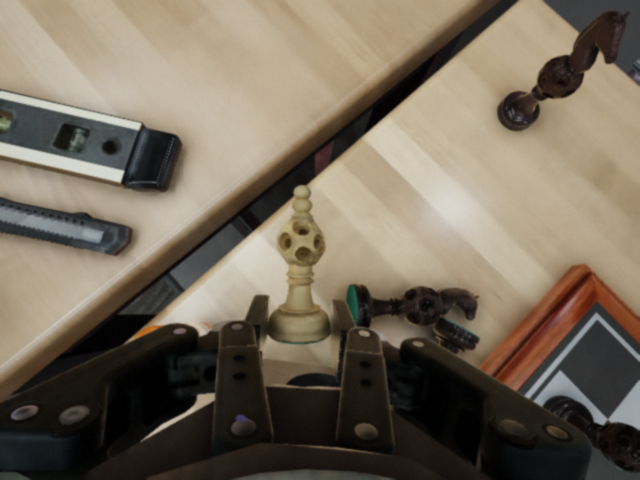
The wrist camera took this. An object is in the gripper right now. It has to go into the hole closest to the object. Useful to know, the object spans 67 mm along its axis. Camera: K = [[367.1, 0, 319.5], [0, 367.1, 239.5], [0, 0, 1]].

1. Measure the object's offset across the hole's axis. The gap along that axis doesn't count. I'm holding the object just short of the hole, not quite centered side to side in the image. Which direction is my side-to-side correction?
Rightward.
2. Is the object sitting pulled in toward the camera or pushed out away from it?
Pulled in toward the camera, 5.9 mm.
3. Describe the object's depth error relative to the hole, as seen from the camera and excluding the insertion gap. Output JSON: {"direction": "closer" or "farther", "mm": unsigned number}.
{"direction": "closer", "mm": 5.9}
